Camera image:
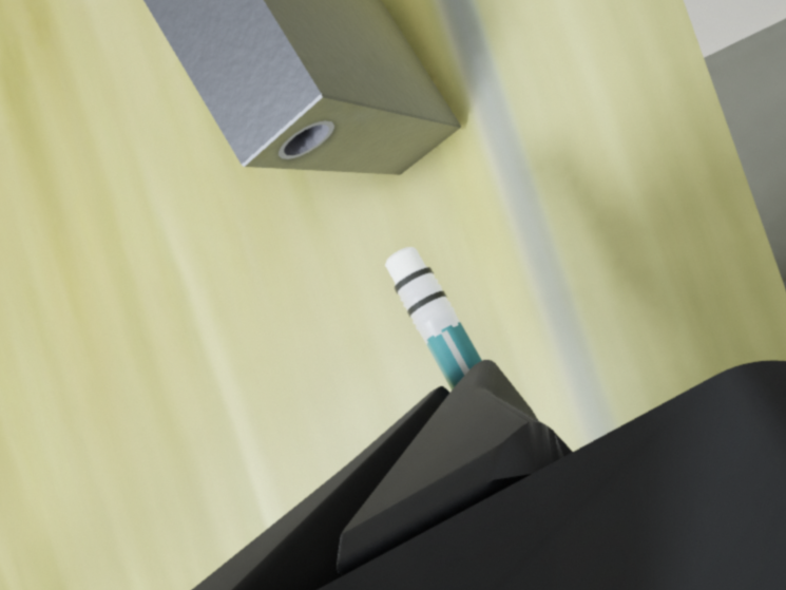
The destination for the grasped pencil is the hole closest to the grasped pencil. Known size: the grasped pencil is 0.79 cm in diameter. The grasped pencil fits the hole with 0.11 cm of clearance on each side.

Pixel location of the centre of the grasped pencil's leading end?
(399, 254)

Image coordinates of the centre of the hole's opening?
(306, 140)

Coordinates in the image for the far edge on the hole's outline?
(311, 148)

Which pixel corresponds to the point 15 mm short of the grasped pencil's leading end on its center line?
(437, 323)

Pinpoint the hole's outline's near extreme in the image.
(301, 132)

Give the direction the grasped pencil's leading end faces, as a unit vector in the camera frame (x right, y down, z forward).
[-0.48, -0.86, 0.18]

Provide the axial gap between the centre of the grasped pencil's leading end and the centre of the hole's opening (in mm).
30

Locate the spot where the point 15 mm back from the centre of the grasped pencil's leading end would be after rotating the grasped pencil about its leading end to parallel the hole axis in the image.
(440, 322)

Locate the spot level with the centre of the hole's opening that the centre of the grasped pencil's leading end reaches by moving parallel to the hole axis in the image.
(319, 124)

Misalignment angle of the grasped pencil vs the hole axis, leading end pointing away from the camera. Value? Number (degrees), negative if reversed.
4.4

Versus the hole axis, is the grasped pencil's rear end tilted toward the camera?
yes

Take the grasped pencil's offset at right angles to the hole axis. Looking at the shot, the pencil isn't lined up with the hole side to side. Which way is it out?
Right

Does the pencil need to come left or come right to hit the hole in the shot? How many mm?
Left, 4 mm

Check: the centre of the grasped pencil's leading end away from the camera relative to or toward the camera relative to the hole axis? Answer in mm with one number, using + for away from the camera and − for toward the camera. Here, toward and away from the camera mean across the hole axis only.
-4

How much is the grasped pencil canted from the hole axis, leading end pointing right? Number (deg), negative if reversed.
2.2
